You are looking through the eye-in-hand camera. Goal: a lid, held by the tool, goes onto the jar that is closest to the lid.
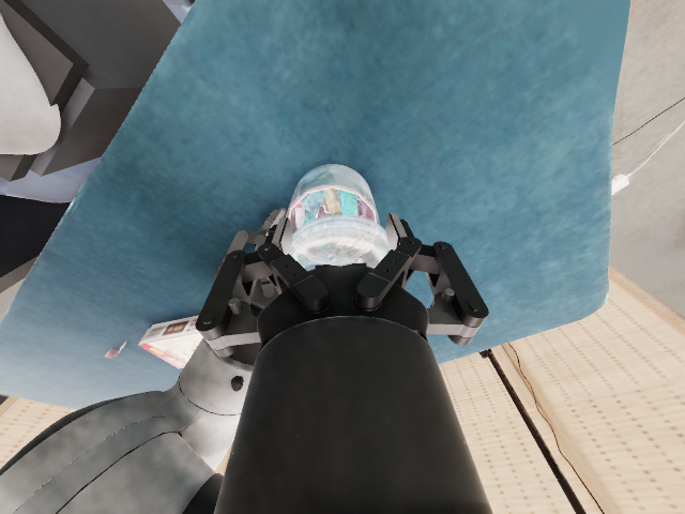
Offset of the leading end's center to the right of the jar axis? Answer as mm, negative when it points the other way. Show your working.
Leading end at (340, 254), jar at (332, 231)
Gap along the axis ≈ 23.9 mm
Pushed straight on, it lands at (339, 240)
Its miss has a component of 7.3 px to the right
Scale that way ≈ 0.96 px/mm
Offset = 7.3 / 0.96 = 7.6 mm
Answer: 7.6
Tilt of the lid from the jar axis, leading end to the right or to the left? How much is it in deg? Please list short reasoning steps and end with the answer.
Leading end at (340, 254)
10 mm back along its center line: (340, 262)
If it were straight, that would be at (340, 261)
The difference has a component of 0.3 px to the right
At about 1.06 px/mm, that's 0.3 / 1.06 = 0.3 mm
Its rear end leans asin(0.3 / 10) = 2° that way, so its leading end points to the left
Answer: 2° left
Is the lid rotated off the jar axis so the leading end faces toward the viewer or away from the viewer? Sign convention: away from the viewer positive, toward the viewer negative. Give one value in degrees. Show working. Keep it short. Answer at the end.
If it were straight, the lid would be seen about 38° from end-on
It's seen about 50° from end-on
Its rear end leans 50 - 38 = 12° away from the viewer, so its leading end points toward the viewer
Answer: -12
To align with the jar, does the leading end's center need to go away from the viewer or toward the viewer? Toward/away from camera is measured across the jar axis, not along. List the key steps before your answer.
Leading end at (340, 254), jar at (332, 231)
Gap along the axis ≈ 23.9 mm
Pushed straight on, it lands at (339, 240)
Its miss has a component of 9.7 px away from the viewer
Scale that way ≈ 0.8 px/mm
Offset = 9.7 / 0.8 = 12.1 mm
Answer: Toward
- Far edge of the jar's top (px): (332, 265)
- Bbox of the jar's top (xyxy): [287, 186, 377, 265]
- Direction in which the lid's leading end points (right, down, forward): [-0.05, -0.77, 0.63]
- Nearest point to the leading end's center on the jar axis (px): (332, 244)
